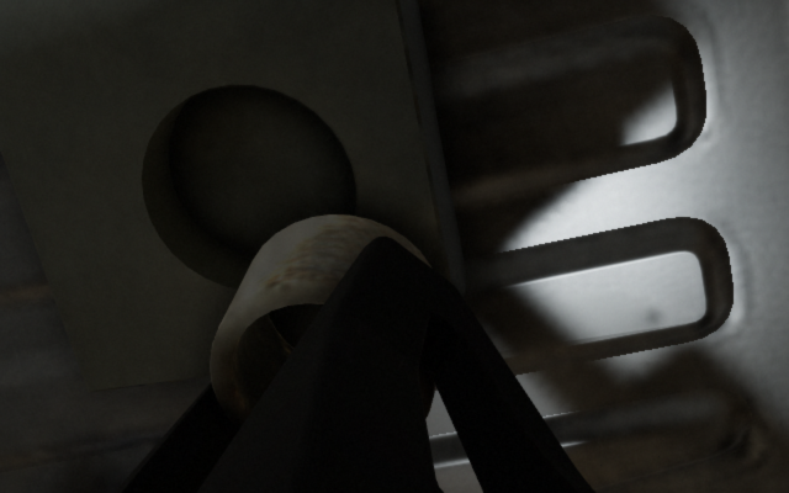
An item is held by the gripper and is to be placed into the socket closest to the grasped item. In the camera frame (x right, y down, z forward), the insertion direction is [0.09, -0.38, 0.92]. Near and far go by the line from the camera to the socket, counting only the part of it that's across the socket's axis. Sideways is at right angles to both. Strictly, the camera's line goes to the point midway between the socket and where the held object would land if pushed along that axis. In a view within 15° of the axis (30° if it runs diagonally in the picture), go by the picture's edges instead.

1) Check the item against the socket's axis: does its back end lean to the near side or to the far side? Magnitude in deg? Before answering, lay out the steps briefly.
If it were straight, the item would be seen about 27° from end-on
It's seen about 33° from end-on
Its back end leans 33 - 27 = 6° to the far side, so its leading end points to the near side
So: far side, 6°
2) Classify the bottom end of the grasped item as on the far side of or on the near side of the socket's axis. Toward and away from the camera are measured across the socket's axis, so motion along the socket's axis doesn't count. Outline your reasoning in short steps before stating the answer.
Leading end at (344, 301), socket at (248, 192)
Gap along the axis ≈ 1.4 mm
Pushed straight in, it lands at (346, 296)
Its miss has a component of 51.0 px to the far side
Scale that way ≈ 6.18 px/mm
Offset = 51.0 / 6.18 = 8.3 mm
So: far side
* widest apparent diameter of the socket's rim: 221 px
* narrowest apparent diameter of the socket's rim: 199 px
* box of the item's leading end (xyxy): [247, 211, 443, 381]
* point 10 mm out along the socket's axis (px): (230, 216)
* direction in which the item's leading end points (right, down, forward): [0.11, -0.47, 0.88]
